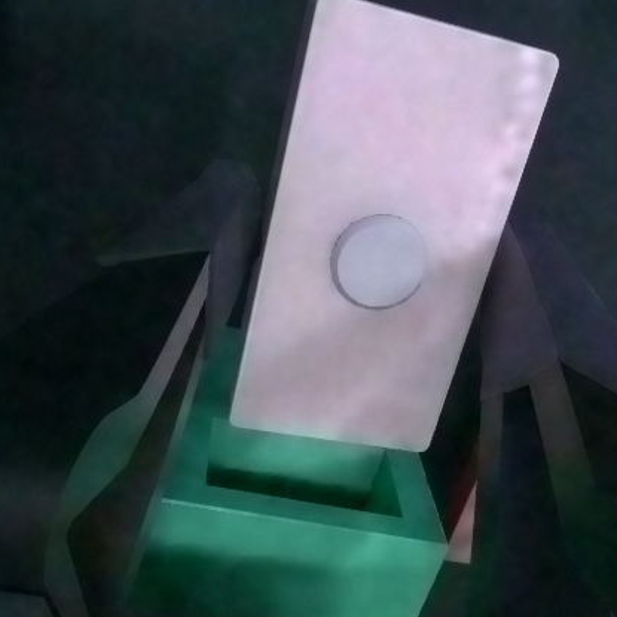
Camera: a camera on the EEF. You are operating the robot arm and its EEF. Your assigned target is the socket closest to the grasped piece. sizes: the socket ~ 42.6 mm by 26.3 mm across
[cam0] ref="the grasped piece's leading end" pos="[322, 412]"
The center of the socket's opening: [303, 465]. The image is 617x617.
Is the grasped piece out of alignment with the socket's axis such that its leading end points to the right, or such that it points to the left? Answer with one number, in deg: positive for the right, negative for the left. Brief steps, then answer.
Leading end at [322, 412]
50 mm back along its center line: [394, 158]
If it were straight, that would be at [400, 160]
The difference has a component of 6.3 px to the left
At about 6.06 px/mm, that's 6.3 / 6.06 = 1.0 mm
Its tail end leans asin(1.0 / 50) = 1° that way, so its leading end points to the right
=> 1
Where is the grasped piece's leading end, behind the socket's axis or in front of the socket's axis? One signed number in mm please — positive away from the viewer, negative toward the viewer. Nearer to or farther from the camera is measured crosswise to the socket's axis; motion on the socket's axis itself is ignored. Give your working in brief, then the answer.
Leading end at [322, 412], socket at [303, 465]
Gap along the axis ≈ 20.3 mm
Pushed straight in, it lands at [297, 493]
Its miss has a component of 28.5 px toward the viewer
Scale that way ≈ 2.63 px/mm
Offset = 28.5 / 2.63 = 10.8 mm
=> -10.8
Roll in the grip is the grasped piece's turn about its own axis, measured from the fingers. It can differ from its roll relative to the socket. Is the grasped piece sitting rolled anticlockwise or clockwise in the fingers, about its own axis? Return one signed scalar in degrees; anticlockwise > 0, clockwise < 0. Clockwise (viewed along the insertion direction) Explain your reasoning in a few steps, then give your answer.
Across its leading end, its midline runs from [229, 396] to [410, 428]
Square in the fingers, that would run from [230, 392] to [412, 432]
So it's rolled about 5° anticlockwise
=> 5
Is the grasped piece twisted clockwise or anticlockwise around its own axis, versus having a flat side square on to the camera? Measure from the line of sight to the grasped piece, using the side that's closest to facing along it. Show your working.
Across its leading end, its midline runs from [229, 396] to [410, 428]
Square to the camera, that would run from [232, 387] to [412, 438]
So it's rolled about 12° anticlockwise
=> anticlockwise
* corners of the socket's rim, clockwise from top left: [212, 416], [385, 448], [403, 518], [205, 484]
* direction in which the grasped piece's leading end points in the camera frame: [-0.23, 0.84, 0.48]
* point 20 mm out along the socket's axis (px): [327, 389]
